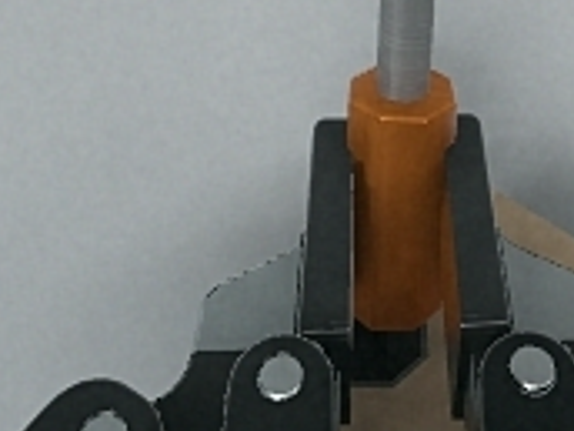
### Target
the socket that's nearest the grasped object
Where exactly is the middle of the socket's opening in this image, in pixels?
(367, 336)
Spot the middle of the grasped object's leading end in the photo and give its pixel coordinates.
(391, 296)
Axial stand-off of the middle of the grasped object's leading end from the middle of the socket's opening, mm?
4.9 mm
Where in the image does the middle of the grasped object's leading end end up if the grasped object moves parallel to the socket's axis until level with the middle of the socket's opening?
(390, 319)
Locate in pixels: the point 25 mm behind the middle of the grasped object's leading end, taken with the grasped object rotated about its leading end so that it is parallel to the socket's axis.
(398, 171)
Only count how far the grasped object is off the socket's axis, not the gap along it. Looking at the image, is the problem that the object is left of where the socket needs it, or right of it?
It's right of it.
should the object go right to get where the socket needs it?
no
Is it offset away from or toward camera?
Away
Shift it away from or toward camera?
Toward
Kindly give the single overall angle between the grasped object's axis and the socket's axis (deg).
0.3
